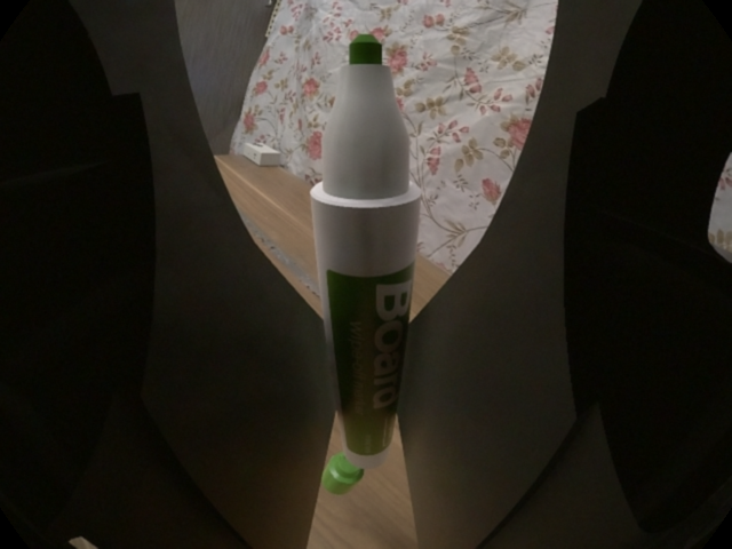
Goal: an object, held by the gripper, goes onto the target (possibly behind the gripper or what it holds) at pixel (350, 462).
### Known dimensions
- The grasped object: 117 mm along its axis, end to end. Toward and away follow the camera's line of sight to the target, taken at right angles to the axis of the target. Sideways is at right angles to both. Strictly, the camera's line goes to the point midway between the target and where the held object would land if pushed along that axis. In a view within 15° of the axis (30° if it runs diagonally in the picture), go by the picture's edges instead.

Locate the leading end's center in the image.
(366, 448)
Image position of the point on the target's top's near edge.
(344, 471)
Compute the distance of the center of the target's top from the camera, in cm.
13.9 cm
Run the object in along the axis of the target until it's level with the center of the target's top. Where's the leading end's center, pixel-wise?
(351, 469)
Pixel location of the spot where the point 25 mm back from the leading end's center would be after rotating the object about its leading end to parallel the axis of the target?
(388, 417)
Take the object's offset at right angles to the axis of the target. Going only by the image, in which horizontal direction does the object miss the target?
Rightward
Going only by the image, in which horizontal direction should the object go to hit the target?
Leftward
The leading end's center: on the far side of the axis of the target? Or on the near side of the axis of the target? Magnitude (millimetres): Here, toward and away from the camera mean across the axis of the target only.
2.5 mm to the near side
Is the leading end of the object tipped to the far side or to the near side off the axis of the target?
Far side
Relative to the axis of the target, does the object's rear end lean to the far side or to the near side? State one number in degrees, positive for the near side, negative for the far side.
8
